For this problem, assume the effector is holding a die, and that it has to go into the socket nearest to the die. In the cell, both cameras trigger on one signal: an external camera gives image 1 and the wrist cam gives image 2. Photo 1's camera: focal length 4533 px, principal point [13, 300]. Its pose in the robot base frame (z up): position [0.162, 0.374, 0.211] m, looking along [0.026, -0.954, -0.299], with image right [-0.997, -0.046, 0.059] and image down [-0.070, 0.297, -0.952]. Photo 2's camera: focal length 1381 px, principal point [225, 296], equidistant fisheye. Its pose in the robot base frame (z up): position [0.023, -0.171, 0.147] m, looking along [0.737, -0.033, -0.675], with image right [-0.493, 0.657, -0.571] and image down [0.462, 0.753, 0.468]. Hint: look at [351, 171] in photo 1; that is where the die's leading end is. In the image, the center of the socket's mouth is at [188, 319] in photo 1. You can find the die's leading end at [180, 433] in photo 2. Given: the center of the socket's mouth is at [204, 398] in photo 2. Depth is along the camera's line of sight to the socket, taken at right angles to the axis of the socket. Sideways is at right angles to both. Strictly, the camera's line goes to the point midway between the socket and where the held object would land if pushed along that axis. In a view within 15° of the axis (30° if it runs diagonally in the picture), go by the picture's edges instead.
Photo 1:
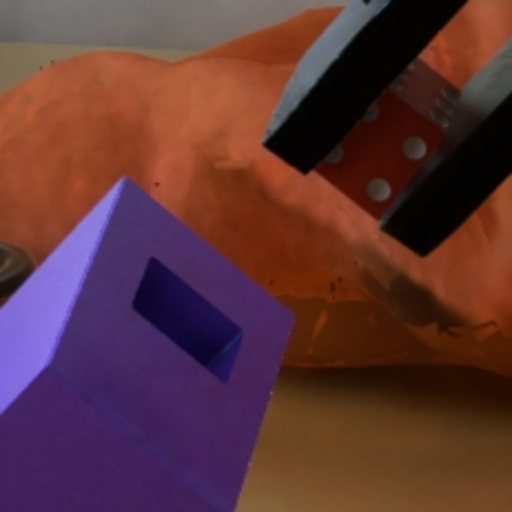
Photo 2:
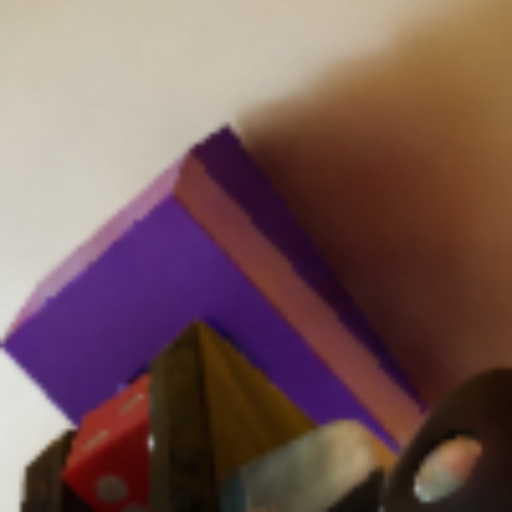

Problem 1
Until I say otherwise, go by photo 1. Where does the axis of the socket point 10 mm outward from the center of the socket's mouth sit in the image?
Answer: [238, 266]
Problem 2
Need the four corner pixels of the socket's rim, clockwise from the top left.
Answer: [151, 254], [244, 331], [226, 385], [130, 307]
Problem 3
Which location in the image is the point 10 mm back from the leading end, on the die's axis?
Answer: [400, 115]
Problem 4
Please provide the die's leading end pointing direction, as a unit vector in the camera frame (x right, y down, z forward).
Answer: [-0.55, 0.68, 0.48]
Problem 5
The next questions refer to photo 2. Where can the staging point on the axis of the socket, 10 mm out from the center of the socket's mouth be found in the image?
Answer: [200, 426]
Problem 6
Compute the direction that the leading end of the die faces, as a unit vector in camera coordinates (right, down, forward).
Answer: [0.06, -0.32, 0.94]
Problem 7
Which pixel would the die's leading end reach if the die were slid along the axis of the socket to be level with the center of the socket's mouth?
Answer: [195, 353]
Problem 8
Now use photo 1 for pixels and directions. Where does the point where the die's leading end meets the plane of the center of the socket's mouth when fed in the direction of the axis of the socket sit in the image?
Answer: [212, 316]
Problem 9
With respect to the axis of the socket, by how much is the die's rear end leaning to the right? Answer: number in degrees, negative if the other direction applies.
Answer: -3.2
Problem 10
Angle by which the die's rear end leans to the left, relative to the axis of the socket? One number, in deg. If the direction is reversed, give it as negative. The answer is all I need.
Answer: 3.2
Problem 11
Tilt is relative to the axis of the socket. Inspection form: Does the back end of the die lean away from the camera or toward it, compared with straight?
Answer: The back end leans 2.4° toward the camera.
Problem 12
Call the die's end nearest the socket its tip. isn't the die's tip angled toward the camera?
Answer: no
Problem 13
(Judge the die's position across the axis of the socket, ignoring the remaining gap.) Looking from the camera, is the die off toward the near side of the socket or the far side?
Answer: Far side
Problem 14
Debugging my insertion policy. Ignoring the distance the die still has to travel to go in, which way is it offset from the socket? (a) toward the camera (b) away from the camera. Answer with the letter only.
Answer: b
